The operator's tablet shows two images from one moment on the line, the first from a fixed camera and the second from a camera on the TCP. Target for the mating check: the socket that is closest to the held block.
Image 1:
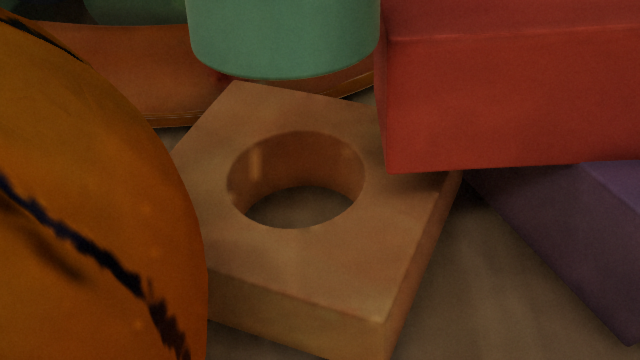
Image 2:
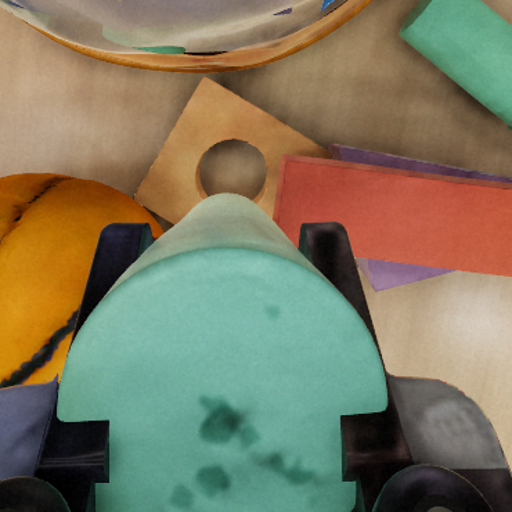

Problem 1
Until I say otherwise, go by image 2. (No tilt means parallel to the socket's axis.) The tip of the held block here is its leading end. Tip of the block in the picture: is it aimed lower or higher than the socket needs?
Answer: lower
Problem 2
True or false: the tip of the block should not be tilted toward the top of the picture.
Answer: False
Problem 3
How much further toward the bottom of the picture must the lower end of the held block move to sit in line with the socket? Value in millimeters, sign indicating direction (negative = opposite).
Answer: -18.9
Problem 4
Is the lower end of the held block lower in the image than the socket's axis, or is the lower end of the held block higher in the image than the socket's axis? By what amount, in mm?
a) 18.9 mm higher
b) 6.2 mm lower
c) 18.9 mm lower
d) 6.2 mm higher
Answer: c
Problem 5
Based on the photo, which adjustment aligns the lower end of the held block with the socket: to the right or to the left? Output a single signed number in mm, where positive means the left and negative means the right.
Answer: -0.8
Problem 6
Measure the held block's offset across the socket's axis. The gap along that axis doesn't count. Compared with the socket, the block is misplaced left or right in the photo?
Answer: Left
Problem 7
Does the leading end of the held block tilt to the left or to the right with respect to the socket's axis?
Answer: left
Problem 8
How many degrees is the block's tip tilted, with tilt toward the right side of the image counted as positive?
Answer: -2°
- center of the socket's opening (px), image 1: (297, 176)
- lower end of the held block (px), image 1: (285, 41)
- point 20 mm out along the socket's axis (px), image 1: (291, 116)
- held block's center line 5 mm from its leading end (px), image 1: (284, 17)
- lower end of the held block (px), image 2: (227, 237)
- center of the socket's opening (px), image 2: (232, 177)
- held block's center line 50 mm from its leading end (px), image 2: (226, 256)
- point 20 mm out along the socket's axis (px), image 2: (231, 182)
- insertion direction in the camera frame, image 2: [0.00, -0.13, 0.99]
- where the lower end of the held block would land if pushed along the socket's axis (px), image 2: (231, 213)
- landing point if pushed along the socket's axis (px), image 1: (303, 225)
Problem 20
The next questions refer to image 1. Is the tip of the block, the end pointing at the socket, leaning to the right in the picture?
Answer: No
